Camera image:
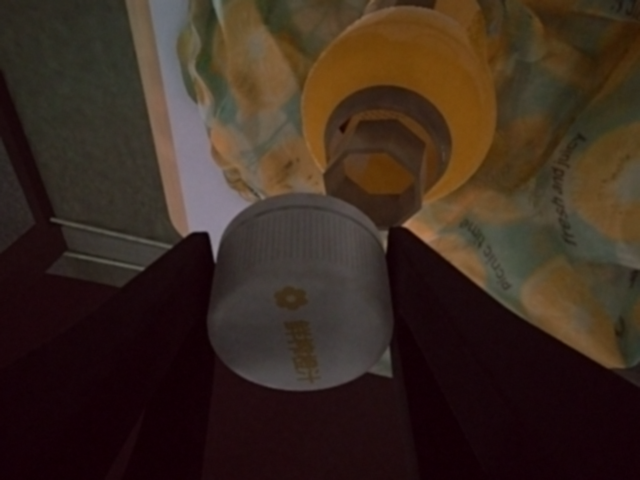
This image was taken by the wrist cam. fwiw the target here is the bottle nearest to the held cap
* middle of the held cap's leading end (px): [301, 259]
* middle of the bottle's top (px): [371, 191]
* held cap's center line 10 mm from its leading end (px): [301, 298]
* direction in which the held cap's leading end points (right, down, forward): [-0.02, -0.64, 0.77]
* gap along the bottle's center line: 36.6 mm
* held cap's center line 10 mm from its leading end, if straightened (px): [286, 295]
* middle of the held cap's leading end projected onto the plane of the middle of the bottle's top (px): [343, 164]
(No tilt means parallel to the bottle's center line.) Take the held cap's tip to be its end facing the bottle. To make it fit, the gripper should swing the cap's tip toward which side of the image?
Right
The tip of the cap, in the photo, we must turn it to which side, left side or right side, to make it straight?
right
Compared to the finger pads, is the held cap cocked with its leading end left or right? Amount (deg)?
1° right
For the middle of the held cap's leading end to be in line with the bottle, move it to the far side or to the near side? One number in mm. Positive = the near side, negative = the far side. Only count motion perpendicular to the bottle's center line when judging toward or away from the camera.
-4.6
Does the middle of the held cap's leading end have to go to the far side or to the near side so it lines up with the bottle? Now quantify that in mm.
4.6 mm to the far side
